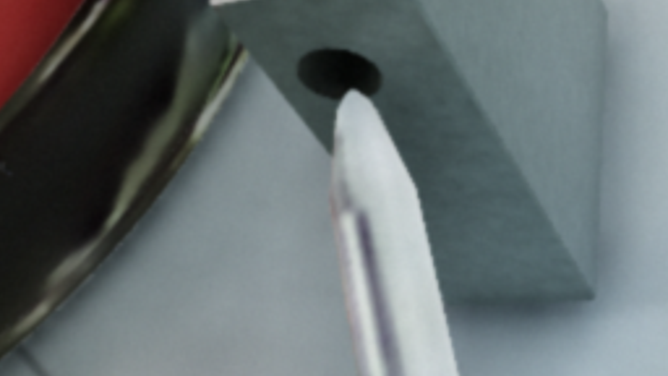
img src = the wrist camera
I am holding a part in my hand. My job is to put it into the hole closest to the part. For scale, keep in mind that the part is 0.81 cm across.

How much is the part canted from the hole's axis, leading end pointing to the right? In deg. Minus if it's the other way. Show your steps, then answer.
Leading end at (352, 93)
30 mm back along its center line: (402, 355)
If it were straight, that would be at (299, 373)
The difference has a component of 96.6 px to the right
At about 11.81 px/mm, that's 96.6 / 11.81 = 8.2 mm
Its rear end leans asin(8.2 / 30) = 16° that way, so its leading end points to the left
So: -16

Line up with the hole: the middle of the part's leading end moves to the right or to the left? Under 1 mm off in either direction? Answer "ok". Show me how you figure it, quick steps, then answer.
Leading end at (352, 93), hole at (339, 75)
Gap along the axis ≈ 2.0 mm
Pushed straight in, it lands at (355, 76)
Its miss has a component of 16.0 px to the right
Scale that way ≈ 9.82 px/mm
Offset = 16.0 / 9.82 = 1.6 mm
So: Left

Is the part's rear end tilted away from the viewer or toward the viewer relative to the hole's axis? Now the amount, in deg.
10° toward

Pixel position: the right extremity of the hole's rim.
(382, 83)

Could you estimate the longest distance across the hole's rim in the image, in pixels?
89

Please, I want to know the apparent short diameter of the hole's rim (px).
51

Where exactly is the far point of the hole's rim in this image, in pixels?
(334, 99)

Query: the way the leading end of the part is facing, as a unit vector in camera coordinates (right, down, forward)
[-0.10, -0.73, 0.67]

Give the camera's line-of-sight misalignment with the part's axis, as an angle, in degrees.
48
